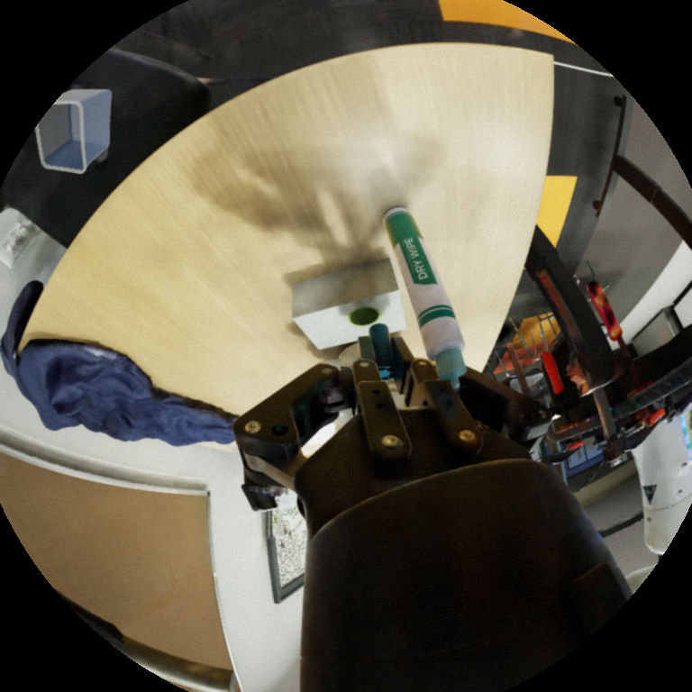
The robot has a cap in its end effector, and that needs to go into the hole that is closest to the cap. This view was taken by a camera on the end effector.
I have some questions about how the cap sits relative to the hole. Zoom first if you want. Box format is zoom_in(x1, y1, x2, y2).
zoom_in(320, 290, 440, 410)
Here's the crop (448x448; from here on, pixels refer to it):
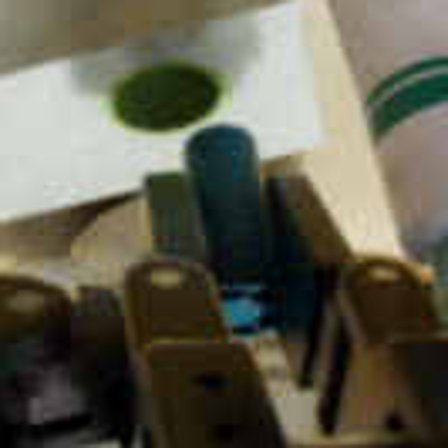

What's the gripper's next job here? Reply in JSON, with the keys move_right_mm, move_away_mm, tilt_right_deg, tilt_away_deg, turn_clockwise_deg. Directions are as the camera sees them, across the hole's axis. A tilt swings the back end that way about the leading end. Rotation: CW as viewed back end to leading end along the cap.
{"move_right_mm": -8.4, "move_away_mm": -2.0, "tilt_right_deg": 5, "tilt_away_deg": 7, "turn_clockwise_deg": 0}

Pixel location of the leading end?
[220, 147]

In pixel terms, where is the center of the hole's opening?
[166, 100]

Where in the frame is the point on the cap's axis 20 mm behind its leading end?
[227, 237]

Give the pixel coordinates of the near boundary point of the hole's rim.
[159, 67]

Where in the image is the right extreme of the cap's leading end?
[257, 143]

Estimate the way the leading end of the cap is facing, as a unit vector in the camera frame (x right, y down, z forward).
[0.01, -0.81, 0.58]

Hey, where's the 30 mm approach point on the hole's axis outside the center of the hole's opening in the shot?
[188, 240]

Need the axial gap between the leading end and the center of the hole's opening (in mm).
11.1

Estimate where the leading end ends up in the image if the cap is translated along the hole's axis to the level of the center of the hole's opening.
[210, 98]

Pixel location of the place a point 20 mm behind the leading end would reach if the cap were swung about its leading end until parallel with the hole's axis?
[237, 242]

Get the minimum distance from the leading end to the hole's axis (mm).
8.6
